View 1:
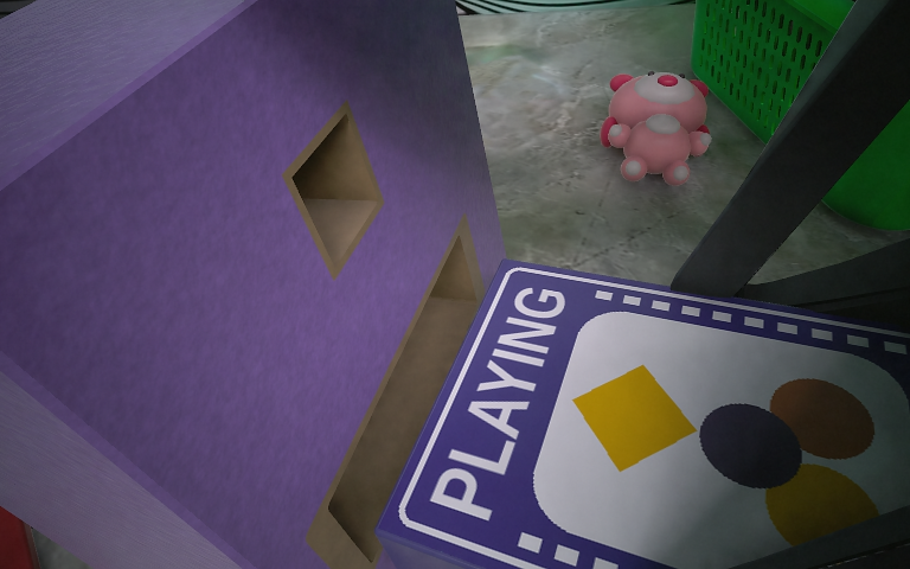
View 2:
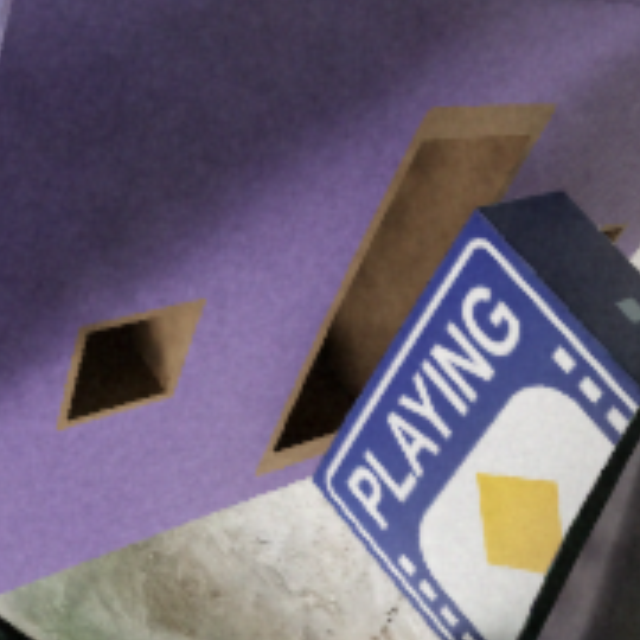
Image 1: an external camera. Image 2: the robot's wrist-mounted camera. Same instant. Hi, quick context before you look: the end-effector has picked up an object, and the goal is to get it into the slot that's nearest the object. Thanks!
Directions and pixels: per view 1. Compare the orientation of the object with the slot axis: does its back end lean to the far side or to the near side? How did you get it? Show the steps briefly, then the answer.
If it were straight, the object would be seen about 70° from end-on
It's seen about 72° from end-on
Its back end leans 72 - 70 = 2° to the far side, so its leading end points to the near side
=> far side
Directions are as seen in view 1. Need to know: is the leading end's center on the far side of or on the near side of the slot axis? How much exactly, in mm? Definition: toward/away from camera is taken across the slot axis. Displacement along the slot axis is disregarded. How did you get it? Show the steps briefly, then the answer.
View 1: leading end at (455, 399), slot at (420, 381)
View 2: leading end at (424, 341), slot at (390, 301)
Let g be the gap along the axis, d the offset away from view 1's camera, and s the offset downward in view 1
s ≈ 2.4 mm
In view 1 it looks 7.2 mm out along the axis: 0.91 g + 0.41 d = 7.2
In view 2 it looks 0.0 mm across the axis (right is positive): 0.96 d - 0.29 s = 0.0
Solving: g = 7.6 mm, d = 0.7 mm
=> far side, 0.7 mm
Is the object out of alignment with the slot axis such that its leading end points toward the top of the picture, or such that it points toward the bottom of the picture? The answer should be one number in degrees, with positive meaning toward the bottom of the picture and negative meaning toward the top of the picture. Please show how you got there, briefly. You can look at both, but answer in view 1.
Leading end at (455, 399)
50 mm back along its center line: (742, 476)
If it were straight, that would be at (746, 449)
The difference has a component of 27.7 px toward the bottom of the picture
At about 6.44 px/mm, that's 27.7 / 6.44 = 4.3 mm
Its back end leans asin(4.3 / 50) = 5° that way, so its leading end points toward the top of the picture
=> -5
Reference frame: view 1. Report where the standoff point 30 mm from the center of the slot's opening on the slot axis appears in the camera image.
(573, 405)
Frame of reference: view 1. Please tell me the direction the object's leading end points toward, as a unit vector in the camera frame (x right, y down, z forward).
[-0.92, -0.17, 0.36]
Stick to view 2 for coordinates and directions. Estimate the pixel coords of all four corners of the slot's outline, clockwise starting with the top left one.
(422, 140), (532, 134), (370, 421), (271, 453)
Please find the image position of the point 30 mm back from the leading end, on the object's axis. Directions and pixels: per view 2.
(551, 489)
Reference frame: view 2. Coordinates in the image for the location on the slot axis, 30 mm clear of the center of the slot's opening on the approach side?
(511, 444)
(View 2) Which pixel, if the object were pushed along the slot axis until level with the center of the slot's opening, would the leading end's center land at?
(395, 307)
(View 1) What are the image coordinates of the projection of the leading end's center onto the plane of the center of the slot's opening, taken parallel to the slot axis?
(419, 393)
